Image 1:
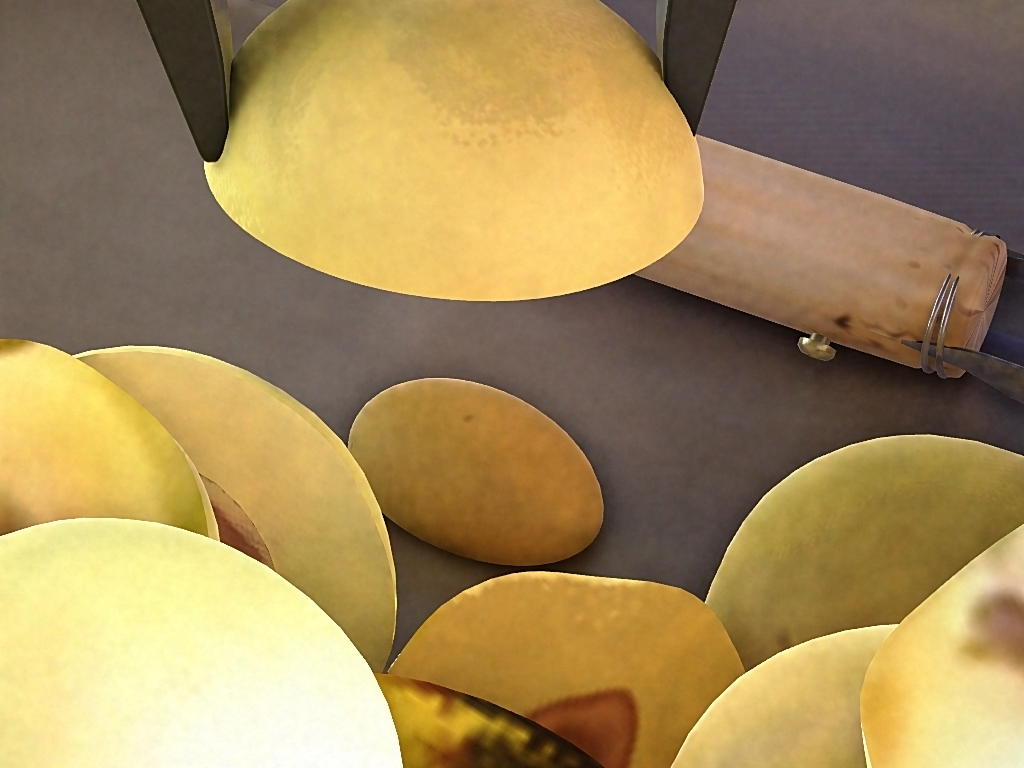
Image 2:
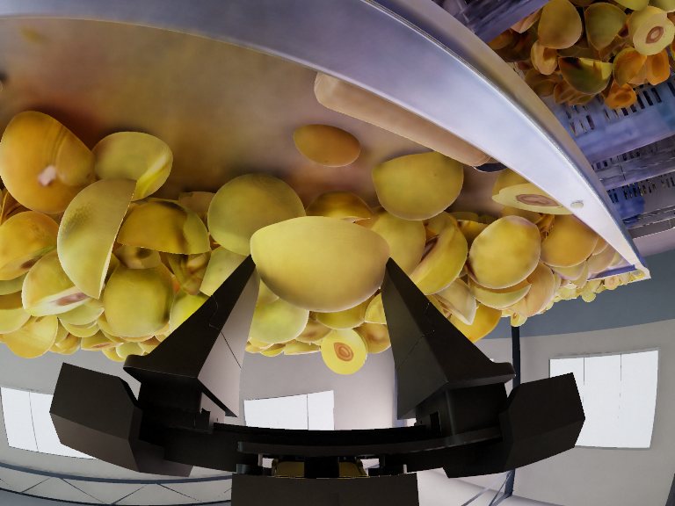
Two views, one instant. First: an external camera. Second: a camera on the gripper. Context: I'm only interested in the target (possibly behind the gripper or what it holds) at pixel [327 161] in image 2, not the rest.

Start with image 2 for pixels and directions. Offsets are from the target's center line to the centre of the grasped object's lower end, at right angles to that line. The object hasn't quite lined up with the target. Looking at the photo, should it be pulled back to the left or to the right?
It should be pulled back to the right.
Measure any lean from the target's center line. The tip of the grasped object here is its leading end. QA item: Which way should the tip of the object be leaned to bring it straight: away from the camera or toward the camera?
The tip should be leaned 11° toward the camera.
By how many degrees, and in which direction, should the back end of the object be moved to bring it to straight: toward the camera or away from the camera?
11°, away from the camera
